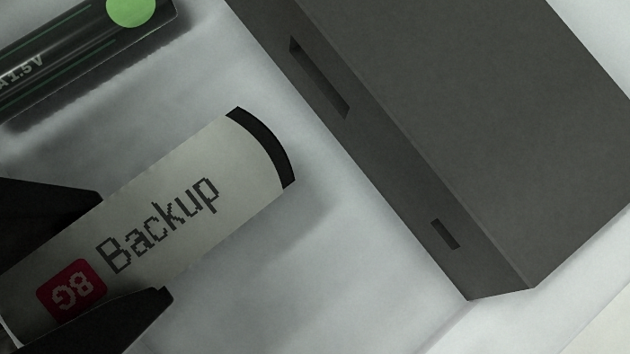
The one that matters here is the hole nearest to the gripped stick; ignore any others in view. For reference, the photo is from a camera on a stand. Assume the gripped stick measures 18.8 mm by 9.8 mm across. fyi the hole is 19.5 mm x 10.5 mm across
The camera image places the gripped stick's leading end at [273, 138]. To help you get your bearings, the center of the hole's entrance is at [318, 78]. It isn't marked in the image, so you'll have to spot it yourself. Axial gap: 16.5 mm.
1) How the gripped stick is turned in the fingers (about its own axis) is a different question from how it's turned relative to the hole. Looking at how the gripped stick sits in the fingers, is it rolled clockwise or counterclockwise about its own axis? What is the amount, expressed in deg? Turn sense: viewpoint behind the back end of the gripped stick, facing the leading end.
17 deg clockwise
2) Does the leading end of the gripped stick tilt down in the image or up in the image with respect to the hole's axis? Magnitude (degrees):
1 deg up
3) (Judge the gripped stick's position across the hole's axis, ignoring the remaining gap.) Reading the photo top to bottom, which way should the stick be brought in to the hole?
Toward the top
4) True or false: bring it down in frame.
False
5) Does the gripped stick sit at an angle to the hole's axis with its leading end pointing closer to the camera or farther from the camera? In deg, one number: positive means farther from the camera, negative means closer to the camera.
1
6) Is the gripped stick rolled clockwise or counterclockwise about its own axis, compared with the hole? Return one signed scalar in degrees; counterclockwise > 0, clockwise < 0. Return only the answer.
-10
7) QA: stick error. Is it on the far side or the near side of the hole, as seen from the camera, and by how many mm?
Near side, 8 mm
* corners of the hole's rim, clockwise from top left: [290, 34], [350, 107], [344, 120], [288, 51]
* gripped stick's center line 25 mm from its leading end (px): [168, 218]
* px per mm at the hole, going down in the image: 4.8
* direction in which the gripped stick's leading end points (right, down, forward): [0.75, -0.60, 0.29]
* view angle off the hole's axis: 76 deg
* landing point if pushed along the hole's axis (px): [339, 90]
